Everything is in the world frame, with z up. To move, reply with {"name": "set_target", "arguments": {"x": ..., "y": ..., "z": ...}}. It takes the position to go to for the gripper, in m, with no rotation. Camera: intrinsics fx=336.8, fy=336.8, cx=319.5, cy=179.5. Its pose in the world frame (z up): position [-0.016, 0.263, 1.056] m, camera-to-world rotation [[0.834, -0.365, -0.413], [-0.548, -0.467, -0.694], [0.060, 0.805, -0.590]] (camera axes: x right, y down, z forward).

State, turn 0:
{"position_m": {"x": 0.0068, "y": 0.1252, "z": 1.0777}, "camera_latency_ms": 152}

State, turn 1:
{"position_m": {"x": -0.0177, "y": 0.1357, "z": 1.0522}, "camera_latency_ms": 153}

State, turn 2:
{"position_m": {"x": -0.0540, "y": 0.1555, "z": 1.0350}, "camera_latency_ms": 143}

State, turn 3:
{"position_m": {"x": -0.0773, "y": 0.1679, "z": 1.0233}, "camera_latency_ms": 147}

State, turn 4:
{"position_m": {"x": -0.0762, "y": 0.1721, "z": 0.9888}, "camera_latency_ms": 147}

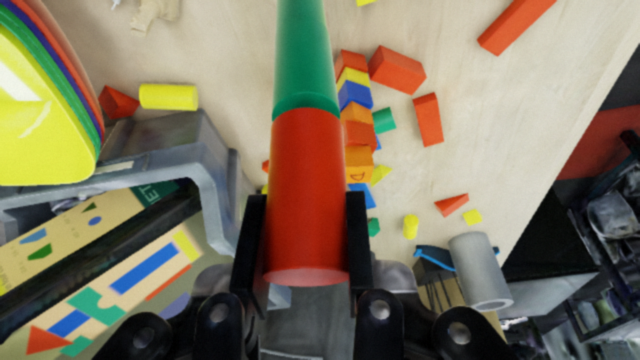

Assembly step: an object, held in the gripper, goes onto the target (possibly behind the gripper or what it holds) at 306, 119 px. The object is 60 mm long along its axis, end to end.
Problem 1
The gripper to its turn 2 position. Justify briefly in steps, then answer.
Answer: Now at {"x": -0.0762, "y": 0.1721, "z": 0.9888}
Move by {"x": 0.0222, "y": -0.0166, "z": 0.0462}
x: -0.0762 + 0.0222 = -0.0540
y: 0.1721 - 0.0166 = 0.1555
z: 0.9888 + 0.0462 = 1.0350
Answer: {"name": "set_target", "arguments": {"x": -0.0540, "y": 0.1555, "z": 1.0350}}
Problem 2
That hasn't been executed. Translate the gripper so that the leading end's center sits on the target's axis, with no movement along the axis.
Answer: {"name": "set_target", "arguments": {"x": -0.0773, "y": 0.1707, "z": 0.9888}}
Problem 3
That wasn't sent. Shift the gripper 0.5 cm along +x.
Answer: {"name": "set_target", "arguments": {"x": -0.0712, "y": 0.1721, "z": 0.9888}}
